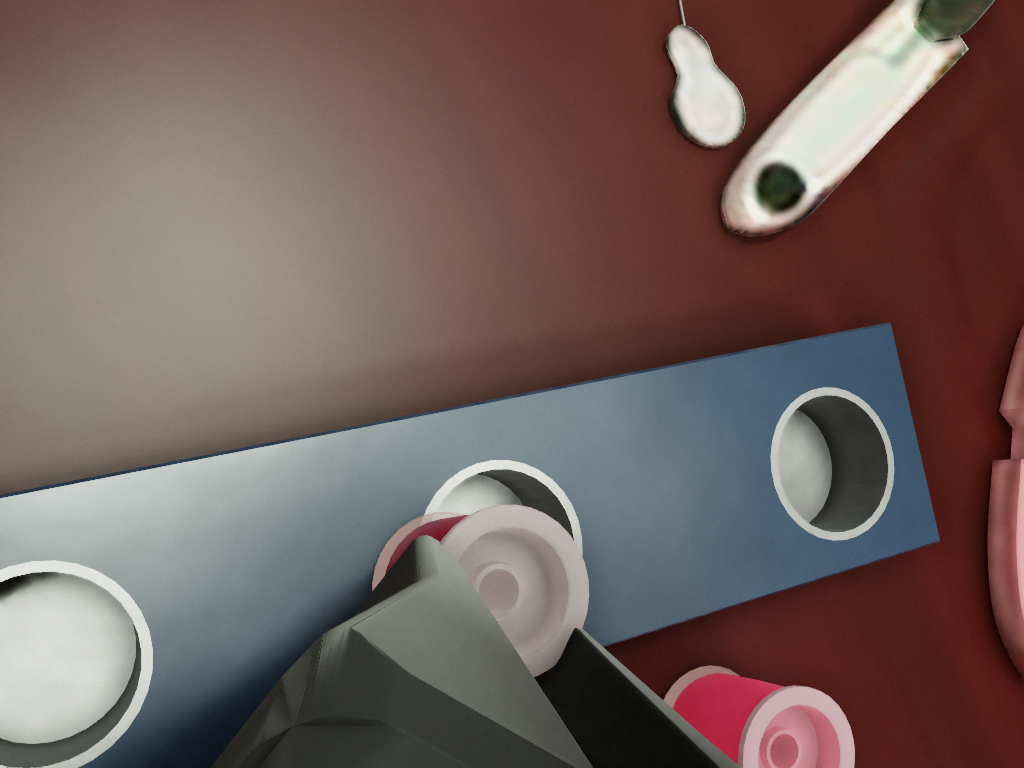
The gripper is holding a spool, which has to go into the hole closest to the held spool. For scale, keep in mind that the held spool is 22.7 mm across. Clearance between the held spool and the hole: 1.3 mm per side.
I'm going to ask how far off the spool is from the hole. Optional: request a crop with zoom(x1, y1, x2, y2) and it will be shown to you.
zoom(210, 228, 750, 768)
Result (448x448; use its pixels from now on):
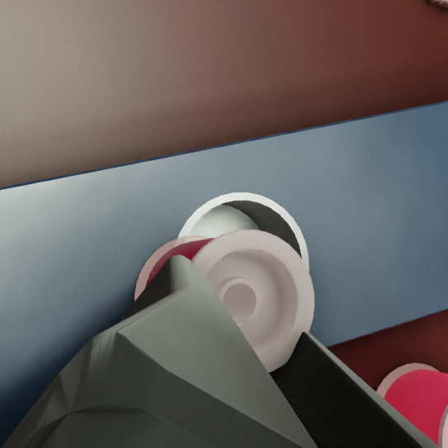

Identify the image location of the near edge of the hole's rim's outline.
(179, 258)

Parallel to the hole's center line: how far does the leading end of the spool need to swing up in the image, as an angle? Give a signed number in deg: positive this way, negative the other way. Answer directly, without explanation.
2

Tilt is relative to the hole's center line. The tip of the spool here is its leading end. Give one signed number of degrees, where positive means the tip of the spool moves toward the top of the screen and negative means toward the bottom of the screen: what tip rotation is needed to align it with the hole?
2

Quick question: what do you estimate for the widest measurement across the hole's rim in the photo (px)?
133

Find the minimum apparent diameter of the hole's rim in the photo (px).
122

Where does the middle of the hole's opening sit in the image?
(242, 266)

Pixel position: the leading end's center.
(193, 297)

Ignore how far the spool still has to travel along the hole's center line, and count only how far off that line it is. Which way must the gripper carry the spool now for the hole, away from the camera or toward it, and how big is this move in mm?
Away from the camera, 9.7 mm.

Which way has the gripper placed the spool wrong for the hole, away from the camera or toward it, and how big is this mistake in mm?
Toward the camera, 9.7 mm.

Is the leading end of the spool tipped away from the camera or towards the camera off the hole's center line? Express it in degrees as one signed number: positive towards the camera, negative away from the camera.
0

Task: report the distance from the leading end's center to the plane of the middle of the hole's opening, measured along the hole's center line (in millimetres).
1.4

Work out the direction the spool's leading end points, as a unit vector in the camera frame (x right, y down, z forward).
[-0.38, 0.15, 0.91]

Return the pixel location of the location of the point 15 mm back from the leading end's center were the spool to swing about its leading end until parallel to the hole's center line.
(221, 302)

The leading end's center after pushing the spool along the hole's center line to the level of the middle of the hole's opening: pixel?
(190, 297)
